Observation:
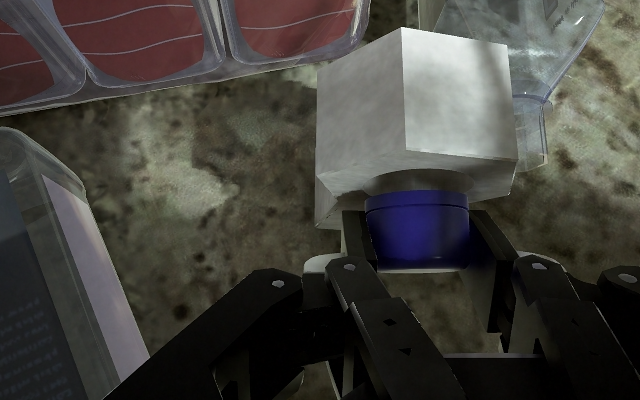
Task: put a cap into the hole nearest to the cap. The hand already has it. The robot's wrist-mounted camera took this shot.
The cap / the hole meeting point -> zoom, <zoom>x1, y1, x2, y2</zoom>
<zoom>280, 120, 520, 360</zoom>
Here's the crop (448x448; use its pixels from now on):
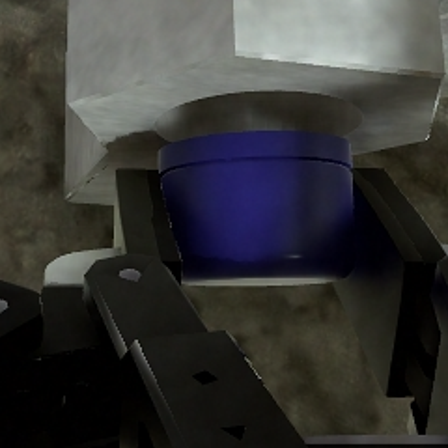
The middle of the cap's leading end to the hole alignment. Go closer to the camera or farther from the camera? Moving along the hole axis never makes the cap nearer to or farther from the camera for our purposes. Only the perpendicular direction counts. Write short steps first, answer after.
Leading end at [252, 150], hole at [256, 124]
Gap along the axis ≈ 3.1 mm
Pushed straight in, it lands at [251, 132]
Its miss has a component of 7.7 px farther from the camera
Scale that way ≈ 1.77 px/mm
Offset = 7.7 / 1.77 = 4.4 mm
=> Closer
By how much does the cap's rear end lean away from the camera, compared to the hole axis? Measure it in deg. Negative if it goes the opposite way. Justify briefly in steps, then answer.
If it were straight, the cap would be seen about 74° from end-on
It's seen about 79° from end-on
Its rear end leans 79 - 74 = 5° farther from the camera, so its leading end points closer to the camera
=> +5
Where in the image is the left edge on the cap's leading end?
[158, 154]
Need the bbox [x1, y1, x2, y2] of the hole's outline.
[155, 90, 362, 152]
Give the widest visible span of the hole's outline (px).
208 px
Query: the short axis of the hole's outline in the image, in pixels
61 px
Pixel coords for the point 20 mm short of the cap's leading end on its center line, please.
[258, 270]
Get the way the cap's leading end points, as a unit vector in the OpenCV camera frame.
[-0.01, -0.98, 0.19]
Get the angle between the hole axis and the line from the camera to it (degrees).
73°
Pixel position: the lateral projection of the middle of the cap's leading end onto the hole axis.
[257, 142]
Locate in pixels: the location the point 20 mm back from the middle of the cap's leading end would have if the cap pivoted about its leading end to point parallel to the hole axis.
[257, 269]
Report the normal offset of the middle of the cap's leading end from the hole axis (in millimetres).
4.4 mm
